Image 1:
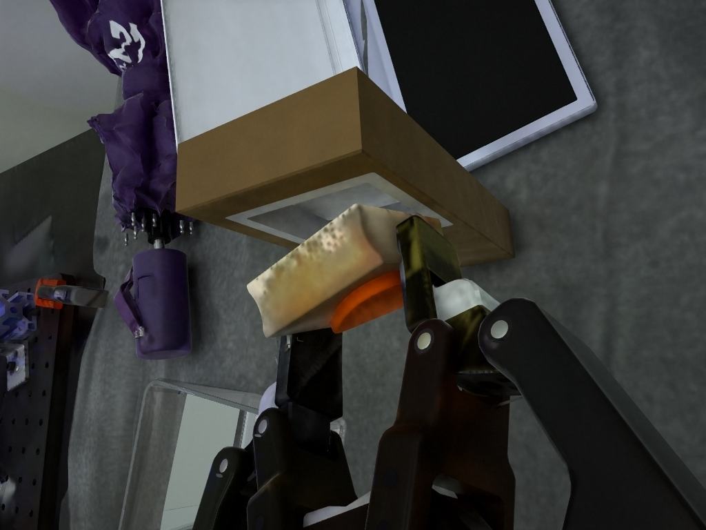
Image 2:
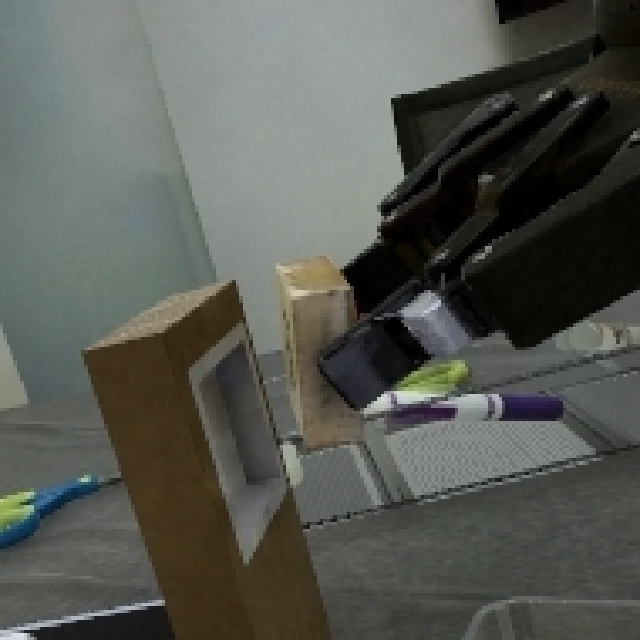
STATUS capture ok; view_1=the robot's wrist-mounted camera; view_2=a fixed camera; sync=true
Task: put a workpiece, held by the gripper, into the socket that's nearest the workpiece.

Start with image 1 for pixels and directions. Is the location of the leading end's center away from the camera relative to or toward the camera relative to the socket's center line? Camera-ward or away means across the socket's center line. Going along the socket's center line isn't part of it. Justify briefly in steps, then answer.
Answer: Image 1: leading end at [346, 249], socket at [345, 221]
Image 2: leading end at [289, 353], socket at [244, 436]
Let g be the gap along the axis, d the offset away from image 1's camera, and s the offset to the right in image 1
s ≈ -0.1 mm
In image 1 it looks 9.2 mm out along the axis: 0.95 g + 0.32 d = 9.2
In image 2 it looks -24.3 mm across the axis (down is positive): 0.97 d + 0.25 s = -24.3
Solving: g = 18.1 mm, d = -25.0 mm
Answer: Toward

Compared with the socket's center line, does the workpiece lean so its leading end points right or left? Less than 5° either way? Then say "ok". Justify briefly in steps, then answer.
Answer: Leading end at [346, 249]
20 mm back along its center line: [370, 304]
If it were straight, that would be at [349, 309]
The difference has a component of 21.2 px right
At about 3.14 px/mm, that's 21.2 / 3.14 = 6.8 mm
Its tail end leans asin(6.8 / 20) = 20° that way, so its leading end points left
Answer: Left

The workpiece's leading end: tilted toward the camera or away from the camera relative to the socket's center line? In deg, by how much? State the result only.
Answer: Away, 4°

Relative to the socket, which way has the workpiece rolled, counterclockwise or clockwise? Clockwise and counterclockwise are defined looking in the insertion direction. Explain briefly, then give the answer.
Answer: Across its leading end, its midline runs from [298, 283] to [402, 210]
Matched to the socket, that would run from [293, 283] to [406, 211]
So it's rolled about 6° counterclockwise
Answer: Counterclockwise
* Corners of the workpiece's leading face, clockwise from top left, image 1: [244, 285], [355, 201], [438, 217], [340, 281]
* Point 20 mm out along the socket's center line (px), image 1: [348, 272]
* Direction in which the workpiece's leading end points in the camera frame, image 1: [-0.39, -0.88, 0.28]
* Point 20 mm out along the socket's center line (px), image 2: [301, 426]
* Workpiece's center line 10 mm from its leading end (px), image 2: [319, 349]
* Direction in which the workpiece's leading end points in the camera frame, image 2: [-0.98, 0.14, 0.10]
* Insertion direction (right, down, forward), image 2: [-0.89, 0.15, 0.43]
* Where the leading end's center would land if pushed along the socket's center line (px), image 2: [237, 364]
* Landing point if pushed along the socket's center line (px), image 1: [343, 197]

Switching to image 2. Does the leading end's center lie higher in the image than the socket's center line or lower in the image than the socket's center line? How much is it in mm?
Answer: Higher, 24.0 mm

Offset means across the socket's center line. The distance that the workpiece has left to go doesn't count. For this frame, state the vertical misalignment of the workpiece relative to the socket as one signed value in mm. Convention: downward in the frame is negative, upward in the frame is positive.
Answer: +24.0 mm
